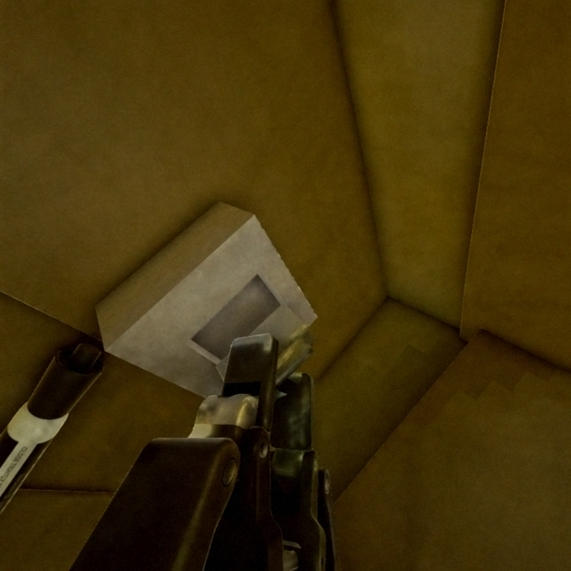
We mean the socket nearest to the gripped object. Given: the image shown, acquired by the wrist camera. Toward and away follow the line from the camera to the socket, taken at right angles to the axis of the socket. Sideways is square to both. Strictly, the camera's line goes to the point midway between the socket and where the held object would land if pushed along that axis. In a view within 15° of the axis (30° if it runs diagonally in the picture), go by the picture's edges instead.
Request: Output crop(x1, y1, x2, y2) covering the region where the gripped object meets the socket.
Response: crop(130, 210, 400, 480)
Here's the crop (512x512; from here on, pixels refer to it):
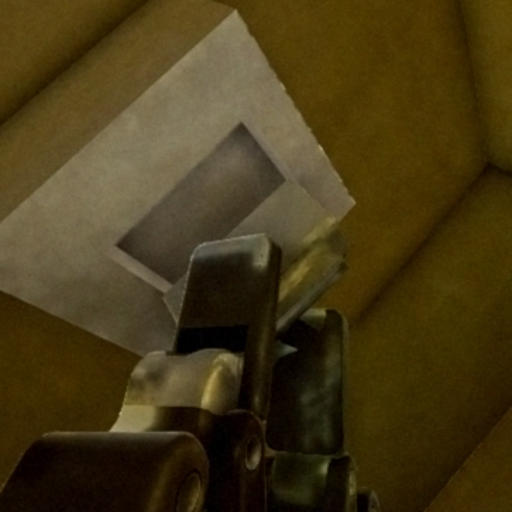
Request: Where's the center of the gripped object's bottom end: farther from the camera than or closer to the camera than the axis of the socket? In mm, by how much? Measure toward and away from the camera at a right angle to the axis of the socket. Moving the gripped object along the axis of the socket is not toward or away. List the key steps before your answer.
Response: Leading end at [262, 268], socket at [227, 226]
Gap along the axis ≈ 2.3 mm
Pushed straight in, it lands at [257, 263]
Its miss has a component of 47.6 px farther from the camera
Scale that way ≈ 2.41 px/mm
Offset = 47.6 / 2.41 = 19.8 mm
=> Farther, 19.8 mm
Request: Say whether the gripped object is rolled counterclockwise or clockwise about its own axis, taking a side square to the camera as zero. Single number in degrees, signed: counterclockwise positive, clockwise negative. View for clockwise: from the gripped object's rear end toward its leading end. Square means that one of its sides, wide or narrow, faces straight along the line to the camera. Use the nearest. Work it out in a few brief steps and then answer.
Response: Across its leading end, its midline runs from [204, 323] to [317, 215]
Square to the camera, that would run from [202, 321] to [319, 218]
So it's rolled about 4° counterclockwise
=> 4
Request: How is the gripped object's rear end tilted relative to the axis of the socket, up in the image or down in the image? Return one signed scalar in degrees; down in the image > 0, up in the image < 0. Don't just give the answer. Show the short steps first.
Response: Leading end at [262, 268]
10 mm back along its center line: [282, 291]
If it were straight, that would be at [283, 289]
The difference has a component of 2.8 px down in the image
At about 3.84 px/mm, that's 2.8 / 3.84 = 0.7 mm
Its rear end leans asin(0.7 / 10) = 4° that way, so its leading end points up in the image
=> 4
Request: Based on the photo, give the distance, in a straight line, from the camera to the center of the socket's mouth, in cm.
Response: 12.7 cm
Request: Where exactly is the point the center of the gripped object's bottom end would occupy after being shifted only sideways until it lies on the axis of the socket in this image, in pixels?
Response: [232, 231]
